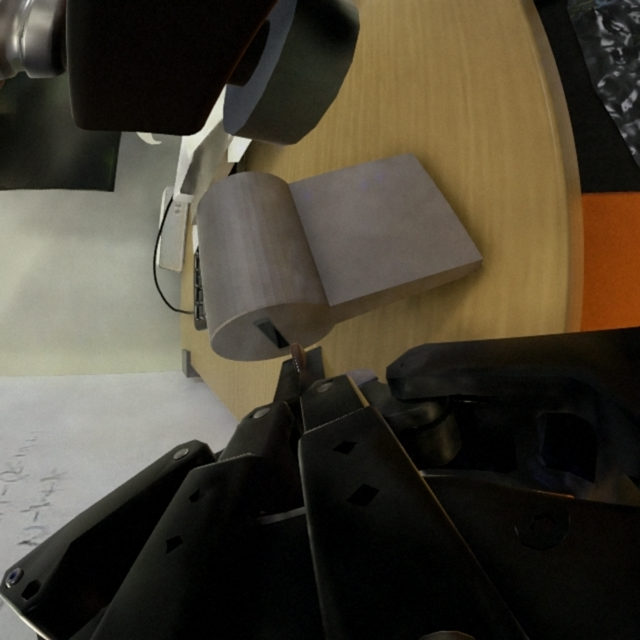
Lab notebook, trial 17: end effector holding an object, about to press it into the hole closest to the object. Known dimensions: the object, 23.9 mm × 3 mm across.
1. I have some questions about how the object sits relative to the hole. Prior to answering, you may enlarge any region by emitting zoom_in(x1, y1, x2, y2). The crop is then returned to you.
zoom_in(250, 270, 360, 380)
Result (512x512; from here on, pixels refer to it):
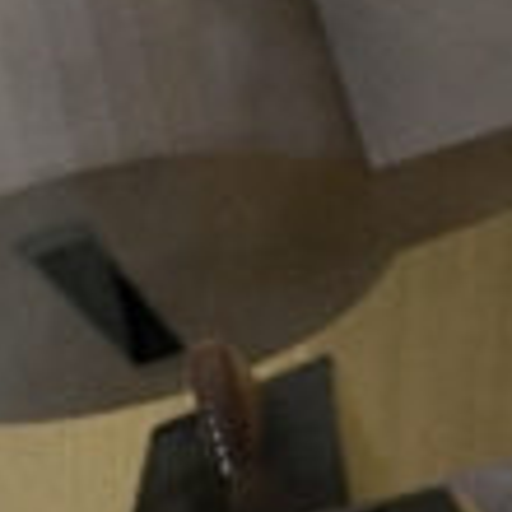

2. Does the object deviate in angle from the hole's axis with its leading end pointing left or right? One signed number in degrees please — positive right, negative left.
0

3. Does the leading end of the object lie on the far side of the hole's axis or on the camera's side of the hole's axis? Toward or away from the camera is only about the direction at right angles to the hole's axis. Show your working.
Leading end at [236, 380], hole at [116, 308]
Gap along the axis ≈ 9.1 mm
Pushed straight in, it lands at [205, 266]
Its miss has a component of 18.7 px towards the camera
Scale that way ≈ 5.53 px/mm
Offset = 18.7 / 5.53 = 3.4 mm
So: camera's side

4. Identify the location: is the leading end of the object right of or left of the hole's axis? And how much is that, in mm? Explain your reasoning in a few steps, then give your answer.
Leading end at [236, 380], hole at [116, 308]
Gap along the axis ≈ 9.1 mm
Pushed straight in, it lands at [205, 266]
Its miss has a component of 96.8 px right
Scale that way ≈ 13.68 px/mm
Offset = 96.8 / 13.68 = 7.1 mm
So: 7.1 mm right

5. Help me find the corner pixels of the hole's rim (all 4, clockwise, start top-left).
[29, 257], [90, 236], [187, 351], [137, 368]

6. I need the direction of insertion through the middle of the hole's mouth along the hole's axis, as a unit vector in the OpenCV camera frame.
[-0.27, -0.87, 0.41]

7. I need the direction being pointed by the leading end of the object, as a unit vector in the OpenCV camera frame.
[-0.28, -0.87, 0.42]

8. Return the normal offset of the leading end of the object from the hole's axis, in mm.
7.8
